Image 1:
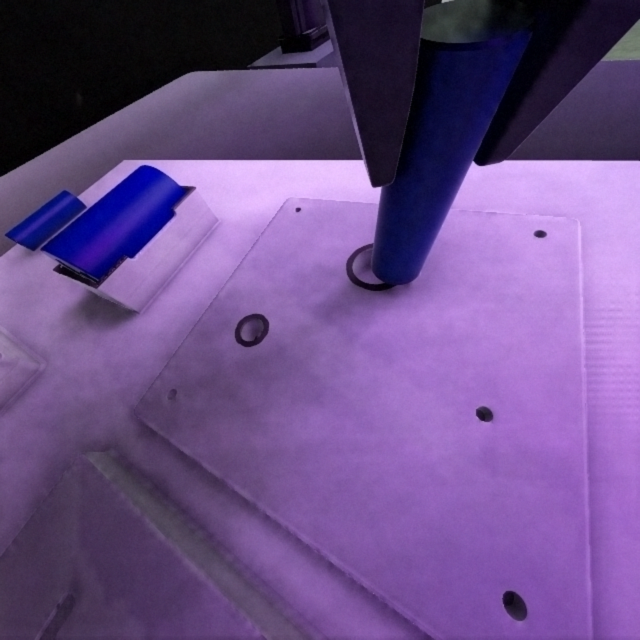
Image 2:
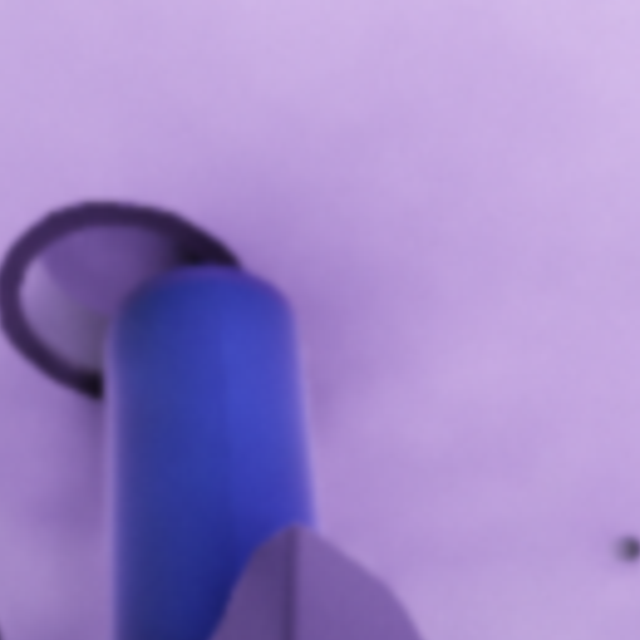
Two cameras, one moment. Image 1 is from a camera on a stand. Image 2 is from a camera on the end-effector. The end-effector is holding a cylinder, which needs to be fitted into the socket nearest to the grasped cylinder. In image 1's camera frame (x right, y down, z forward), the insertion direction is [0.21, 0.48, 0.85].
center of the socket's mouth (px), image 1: (376, 264)
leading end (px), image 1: (395, 265)
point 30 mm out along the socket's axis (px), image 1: (377, 177)
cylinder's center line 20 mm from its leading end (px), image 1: (411, 213)
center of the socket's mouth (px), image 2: (123, 306)
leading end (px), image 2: (203, 335)
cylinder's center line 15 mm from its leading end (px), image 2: (211, 465)
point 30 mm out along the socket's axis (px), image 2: (75, 576)
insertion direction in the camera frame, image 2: [0.10, -0.78, 0.62]
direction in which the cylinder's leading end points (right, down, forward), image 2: [-0.03, -0.78, 0.63]
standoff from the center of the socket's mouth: 0.0033 m
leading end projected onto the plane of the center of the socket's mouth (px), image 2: (206, 309)
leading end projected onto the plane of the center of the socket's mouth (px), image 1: (394, 272)

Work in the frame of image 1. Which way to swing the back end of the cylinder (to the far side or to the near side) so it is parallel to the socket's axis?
far side

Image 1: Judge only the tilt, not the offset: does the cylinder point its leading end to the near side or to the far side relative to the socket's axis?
far side

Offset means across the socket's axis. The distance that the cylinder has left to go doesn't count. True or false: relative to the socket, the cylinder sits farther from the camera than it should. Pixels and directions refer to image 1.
False

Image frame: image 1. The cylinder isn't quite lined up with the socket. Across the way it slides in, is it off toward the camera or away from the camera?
toward

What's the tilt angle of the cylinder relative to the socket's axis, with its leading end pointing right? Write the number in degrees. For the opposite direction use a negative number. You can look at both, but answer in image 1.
-7

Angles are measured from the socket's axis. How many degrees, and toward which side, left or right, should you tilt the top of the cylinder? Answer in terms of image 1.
7 degrees, left

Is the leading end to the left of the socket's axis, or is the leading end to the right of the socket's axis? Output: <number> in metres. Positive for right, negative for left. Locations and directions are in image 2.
0.0069

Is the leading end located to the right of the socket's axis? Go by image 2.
yes
